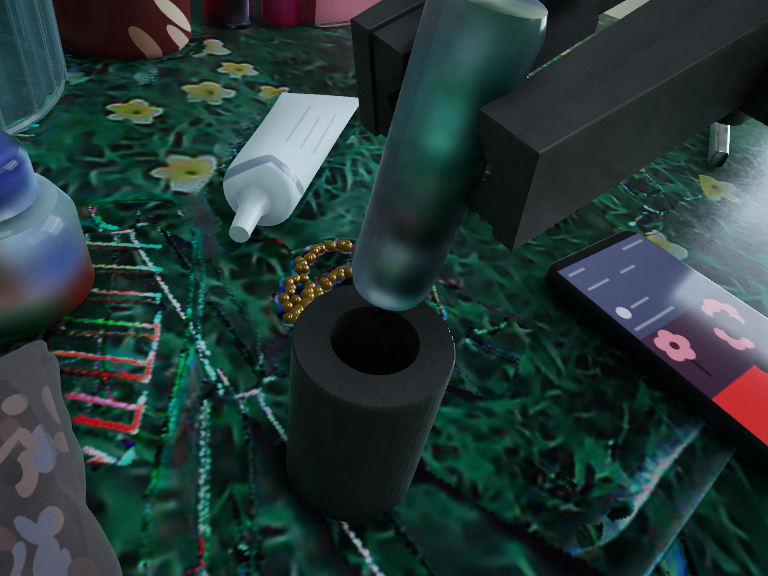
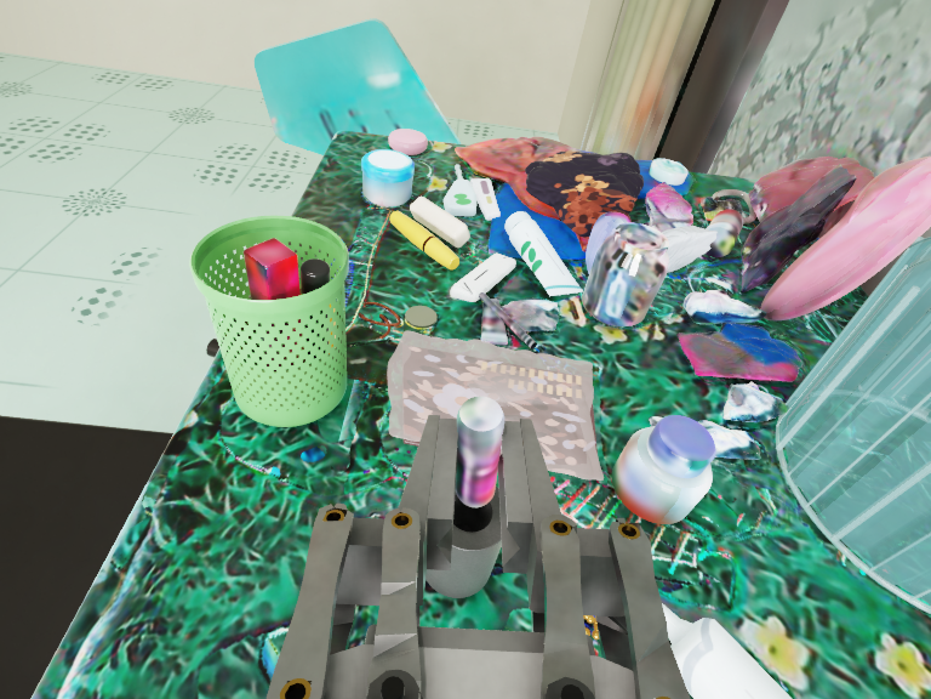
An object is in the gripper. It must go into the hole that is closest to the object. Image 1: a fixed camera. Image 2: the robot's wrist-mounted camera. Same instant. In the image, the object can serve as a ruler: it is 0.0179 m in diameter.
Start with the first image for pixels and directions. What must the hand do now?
Tilt the object's back end 6° left, pivoting on its lower end. Then guide it straight in.
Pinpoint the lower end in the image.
(389, 282)
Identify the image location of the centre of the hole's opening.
(375, 338)
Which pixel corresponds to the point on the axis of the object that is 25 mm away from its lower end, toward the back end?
(423, 189)
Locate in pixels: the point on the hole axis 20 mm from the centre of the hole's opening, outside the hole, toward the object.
(387, 277)
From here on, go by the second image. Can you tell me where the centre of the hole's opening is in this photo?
(470, 510)
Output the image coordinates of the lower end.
(474, 491)
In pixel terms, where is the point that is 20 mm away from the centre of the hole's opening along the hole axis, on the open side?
(476, 488)
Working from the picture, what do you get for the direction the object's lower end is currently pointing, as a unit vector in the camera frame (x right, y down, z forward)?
[-0.03, 0.69, 0.72]
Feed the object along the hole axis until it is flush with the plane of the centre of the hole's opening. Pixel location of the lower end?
(469, 511)
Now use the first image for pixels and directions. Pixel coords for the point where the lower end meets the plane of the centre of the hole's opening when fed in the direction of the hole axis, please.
(377, 338)
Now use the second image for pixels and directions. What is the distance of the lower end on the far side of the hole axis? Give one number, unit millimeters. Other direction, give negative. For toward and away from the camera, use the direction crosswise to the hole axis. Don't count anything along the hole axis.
-0.5
